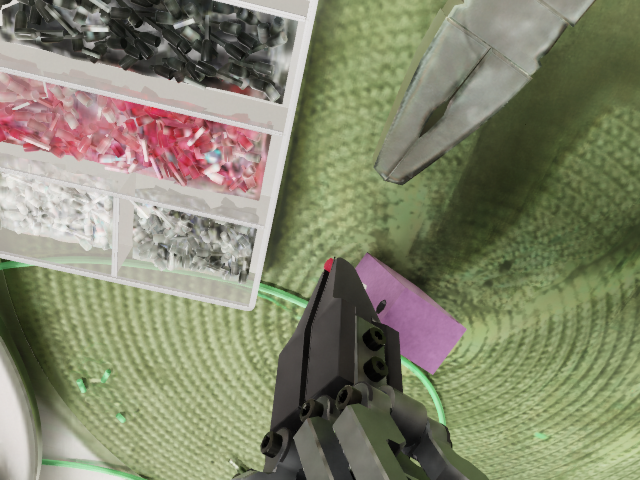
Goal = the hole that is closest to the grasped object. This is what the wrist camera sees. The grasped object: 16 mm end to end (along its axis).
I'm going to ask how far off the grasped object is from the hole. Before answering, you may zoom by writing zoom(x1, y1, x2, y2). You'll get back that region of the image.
zoom(300, 220, 440, 360)
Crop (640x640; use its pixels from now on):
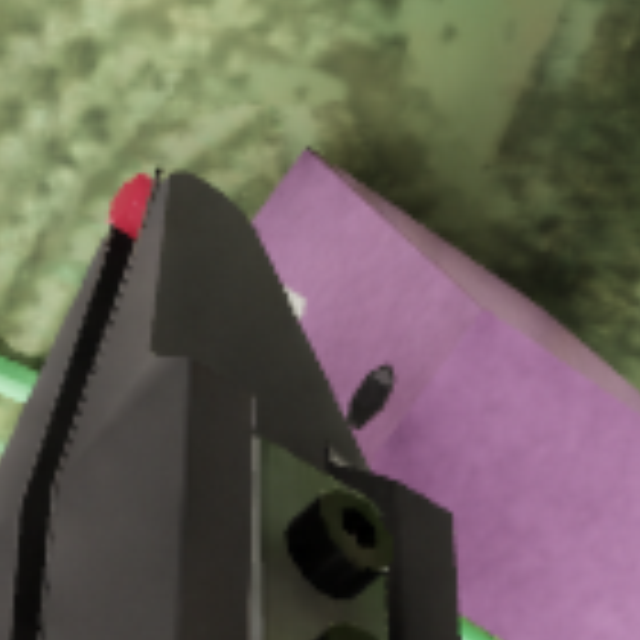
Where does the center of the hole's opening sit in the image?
(370,396)
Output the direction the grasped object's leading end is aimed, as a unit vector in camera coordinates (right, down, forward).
[0.78, 0.55, 0.29]
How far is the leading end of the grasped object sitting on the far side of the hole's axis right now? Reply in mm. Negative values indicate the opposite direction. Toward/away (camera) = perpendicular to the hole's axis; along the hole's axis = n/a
-4.2
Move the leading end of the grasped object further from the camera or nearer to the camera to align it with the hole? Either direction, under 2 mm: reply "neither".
Further
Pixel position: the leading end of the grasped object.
(295,316)
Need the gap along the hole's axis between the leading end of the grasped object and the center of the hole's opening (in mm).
10.2
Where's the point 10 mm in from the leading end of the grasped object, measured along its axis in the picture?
(185,240)
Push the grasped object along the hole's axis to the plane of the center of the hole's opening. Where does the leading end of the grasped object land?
(405,389)
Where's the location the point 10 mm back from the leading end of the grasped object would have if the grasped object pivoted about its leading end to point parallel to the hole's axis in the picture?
(184,242)
